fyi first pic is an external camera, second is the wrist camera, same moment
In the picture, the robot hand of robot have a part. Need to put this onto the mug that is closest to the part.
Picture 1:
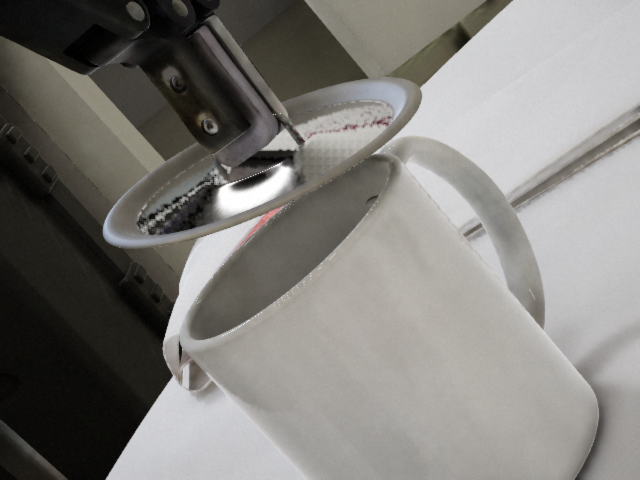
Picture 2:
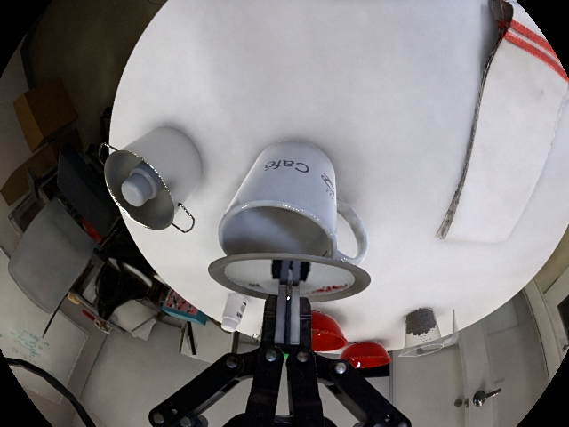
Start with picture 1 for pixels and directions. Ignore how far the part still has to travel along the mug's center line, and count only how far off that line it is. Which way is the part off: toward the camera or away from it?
Away from the camera, 8 mm.
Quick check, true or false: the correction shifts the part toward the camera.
True
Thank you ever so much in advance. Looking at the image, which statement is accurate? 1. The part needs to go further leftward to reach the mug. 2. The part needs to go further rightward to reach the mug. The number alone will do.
1
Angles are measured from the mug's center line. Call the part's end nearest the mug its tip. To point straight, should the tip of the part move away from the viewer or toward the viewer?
toward
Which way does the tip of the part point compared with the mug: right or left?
Left
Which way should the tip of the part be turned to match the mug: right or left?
Right
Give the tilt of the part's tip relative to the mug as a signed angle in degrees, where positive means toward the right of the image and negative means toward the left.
-15.4°
